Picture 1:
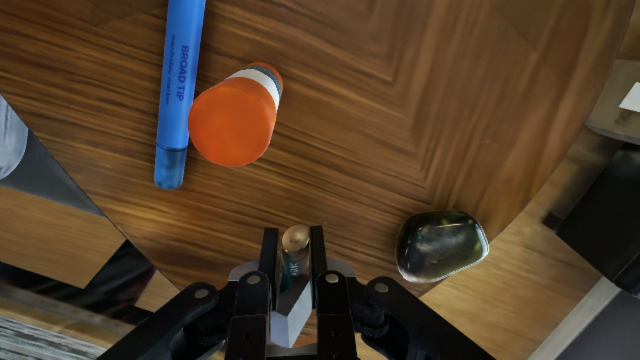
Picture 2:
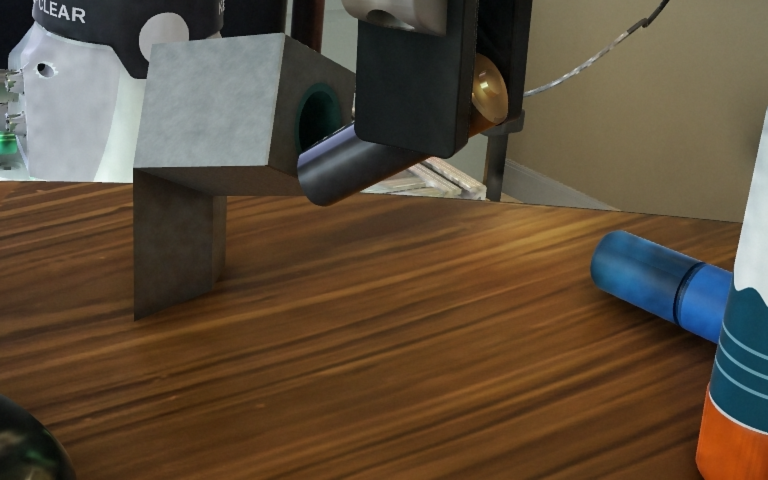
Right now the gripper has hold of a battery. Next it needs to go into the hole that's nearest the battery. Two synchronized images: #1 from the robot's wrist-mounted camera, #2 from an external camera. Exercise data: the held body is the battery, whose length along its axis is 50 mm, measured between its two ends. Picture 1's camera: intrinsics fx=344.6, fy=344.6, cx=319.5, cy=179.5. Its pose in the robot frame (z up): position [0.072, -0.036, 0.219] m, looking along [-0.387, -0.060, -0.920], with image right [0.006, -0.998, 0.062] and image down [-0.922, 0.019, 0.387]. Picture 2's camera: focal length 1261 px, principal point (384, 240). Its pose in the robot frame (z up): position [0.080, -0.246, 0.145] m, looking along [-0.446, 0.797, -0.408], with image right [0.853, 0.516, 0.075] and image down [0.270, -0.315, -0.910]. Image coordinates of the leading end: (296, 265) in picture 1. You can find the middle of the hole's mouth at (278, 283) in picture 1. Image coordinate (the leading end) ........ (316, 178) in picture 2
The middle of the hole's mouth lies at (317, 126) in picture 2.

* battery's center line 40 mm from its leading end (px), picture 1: (295, 244)
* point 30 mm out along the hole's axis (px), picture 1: (275, 250)
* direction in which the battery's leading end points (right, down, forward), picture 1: [-0.05, 0.48, 0.87]
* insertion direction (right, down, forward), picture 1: [-0.02, 0.79, 0.62]
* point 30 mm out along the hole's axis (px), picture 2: (434, 121)
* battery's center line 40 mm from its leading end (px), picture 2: (455, 100)
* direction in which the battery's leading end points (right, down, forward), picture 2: [-0.71, 0.35, 0.61]
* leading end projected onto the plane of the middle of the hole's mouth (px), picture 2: (297, 178)
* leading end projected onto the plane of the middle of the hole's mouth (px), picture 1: (296, 270)
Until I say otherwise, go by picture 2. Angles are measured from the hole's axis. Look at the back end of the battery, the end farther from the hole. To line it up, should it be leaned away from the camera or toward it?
Away
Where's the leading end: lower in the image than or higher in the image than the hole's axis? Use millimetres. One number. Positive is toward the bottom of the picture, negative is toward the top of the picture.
+11.3
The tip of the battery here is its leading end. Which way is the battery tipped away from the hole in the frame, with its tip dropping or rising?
dropping
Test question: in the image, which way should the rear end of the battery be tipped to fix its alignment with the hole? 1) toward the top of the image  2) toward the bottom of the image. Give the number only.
2
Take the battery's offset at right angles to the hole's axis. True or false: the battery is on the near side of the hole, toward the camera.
True
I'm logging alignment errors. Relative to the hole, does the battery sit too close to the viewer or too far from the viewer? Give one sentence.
It sits too close to the viewer.
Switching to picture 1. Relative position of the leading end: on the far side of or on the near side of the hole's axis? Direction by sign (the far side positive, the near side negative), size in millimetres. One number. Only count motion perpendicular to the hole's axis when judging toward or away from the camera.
+8.2
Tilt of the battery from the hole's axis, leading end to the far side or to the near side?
far side
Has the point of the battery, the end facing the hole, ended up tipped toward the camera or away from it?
Away from it
